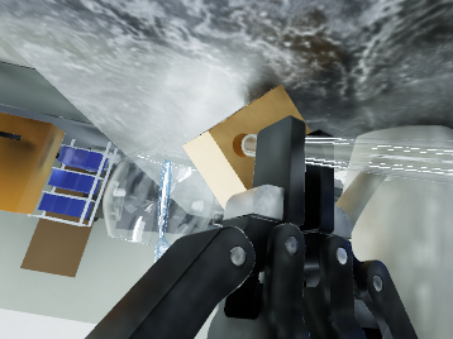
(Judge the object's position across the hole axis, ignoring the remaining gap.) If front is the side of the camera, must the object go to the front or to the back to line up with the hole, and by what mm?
To the front, 2.4 mm.
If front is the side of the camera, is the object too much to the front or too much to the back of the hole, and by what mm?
Too much to the back, 2.4 mm.
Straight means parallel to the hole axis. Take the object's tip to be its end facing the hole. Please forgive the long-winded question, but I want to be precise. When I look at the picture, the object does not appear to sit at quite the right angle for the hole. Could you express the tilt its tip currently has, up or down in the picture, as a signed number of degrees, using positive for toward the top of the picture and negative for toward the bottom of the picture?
+12°
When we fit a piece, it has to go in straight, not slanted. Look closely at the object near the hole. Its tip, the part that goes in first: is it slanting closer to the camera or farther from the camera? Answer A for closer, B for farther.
A
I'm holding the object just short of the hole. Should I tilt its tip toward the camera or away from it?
Away from the camera.
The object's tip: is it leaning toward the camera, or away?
toward
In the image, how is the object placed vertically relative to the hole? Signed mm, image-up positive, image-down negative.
-1.0 mm
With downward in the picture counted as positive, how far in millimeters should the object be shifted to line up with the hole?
-1.0 mm
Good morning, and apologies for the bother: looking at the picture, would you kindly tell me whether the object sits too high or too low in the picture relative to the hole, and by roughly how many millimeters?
Too low, by 1.0 mm
